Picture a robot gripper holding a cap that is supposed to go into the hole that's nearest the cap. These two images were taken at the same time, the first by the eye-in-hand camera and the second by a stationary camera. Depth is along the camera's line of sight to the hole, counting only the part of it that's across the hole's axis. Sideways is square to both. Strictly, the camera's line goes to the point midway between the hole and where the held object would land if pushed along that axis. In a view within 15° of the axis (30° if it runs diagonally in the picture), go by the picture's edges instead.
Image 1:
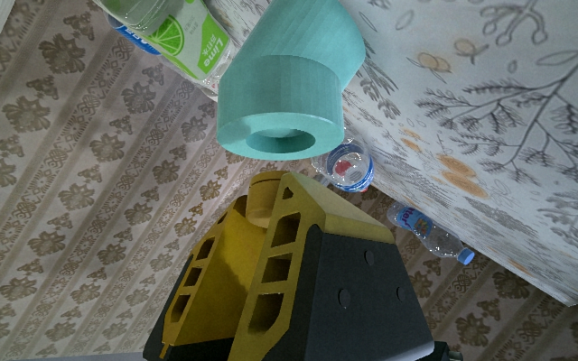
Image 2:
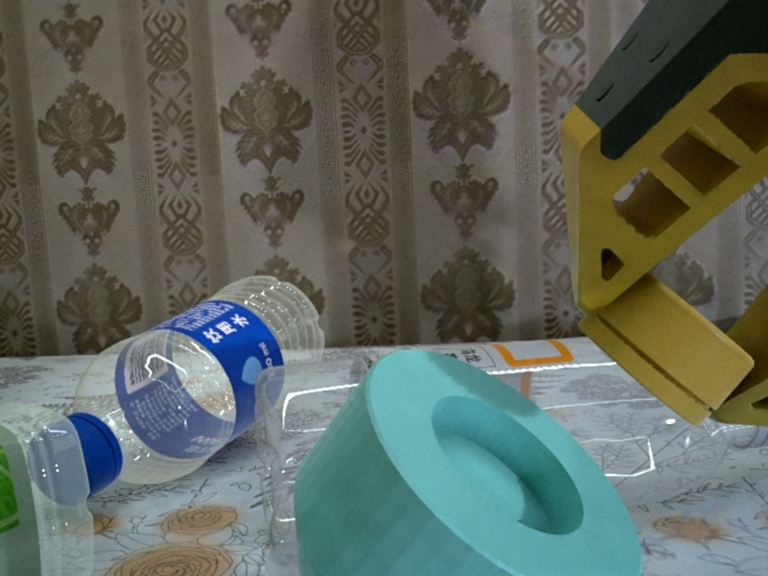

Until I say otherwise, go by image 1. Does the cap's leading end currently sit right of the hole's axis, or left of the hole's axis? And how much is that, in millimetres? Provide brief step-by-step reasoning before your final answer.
Leading end at (283, 185), hole at (280, 142)
Gap along the axis ≈ 25.9 mm
Pushed straight in, it lands at (282, 130)
Its miss has a component of 2.1 px right
Scale that way ≈ 2.06 px/mm
Offset = 2.1 / 2.06 = 1.0 mm
Final answer: 1.0 mm right
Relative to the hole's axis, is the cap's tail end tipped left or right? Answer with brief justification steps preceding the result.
Leading end at (283, 185)
10 mm back along its center line: (281, 207)
If it were straight, that would be at (283, 208)
The difference has a component of 2.1 px left
At about 2.34 px/mm, that's 2.1 / 2.34 = 0.9 mm
Its tail end leans asin(0.9 / 10) = 5° that way, so its leading end points right
Final answer: left
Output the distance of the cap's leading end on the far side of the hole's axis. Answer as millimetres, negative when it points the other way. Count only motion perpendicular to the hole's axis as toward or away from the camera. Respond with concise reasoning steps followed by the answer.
Image 1: leading end at (283, 185), hole at (280, 142)
Image 2: leading end at (636, 374), hole at (508, 461)
Let g be the gap along the axis, d the offset away from image 1's camera, and s the offset to the right in image 1
s ≈ 1.0 mm
In image 1 it looks 19.0 mm out along the axis: 0.94 g + 0.35 d = 19.0
In image 2 it looks 28.9 mm out along the axis: 0.9 g - 0.39 d - 0.2 s = 28.9
Solving: g = 25.8 mm, d = -15.0 mm
Final answer: -15.0
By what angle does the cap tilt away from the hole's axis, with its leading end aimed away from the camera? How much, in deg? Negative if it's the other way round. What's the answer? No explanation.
13
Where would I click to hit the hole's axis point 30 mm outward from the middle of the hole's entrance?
(281, 200)
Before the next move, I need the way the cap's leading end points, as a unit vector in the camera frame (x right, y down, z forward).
[0.07, -0.90, 0.43]
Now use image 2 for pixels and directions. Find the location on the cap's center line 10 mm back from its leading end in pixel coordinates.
(671, 335)
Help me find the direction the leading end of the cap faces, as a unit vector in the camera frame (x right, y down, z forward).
[-0.63, 0.76, 0.16]
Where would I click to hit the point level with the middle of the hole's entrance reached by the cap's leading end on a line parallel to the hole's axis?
(555, 466)
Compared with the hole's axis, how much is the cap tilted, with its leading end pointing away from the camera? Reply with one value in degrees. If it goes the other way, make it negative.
-14
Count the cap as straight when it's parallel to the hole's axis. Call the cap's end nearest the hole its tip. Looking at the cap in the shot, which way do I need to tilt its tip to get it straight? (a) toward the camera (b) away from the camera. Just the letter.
b
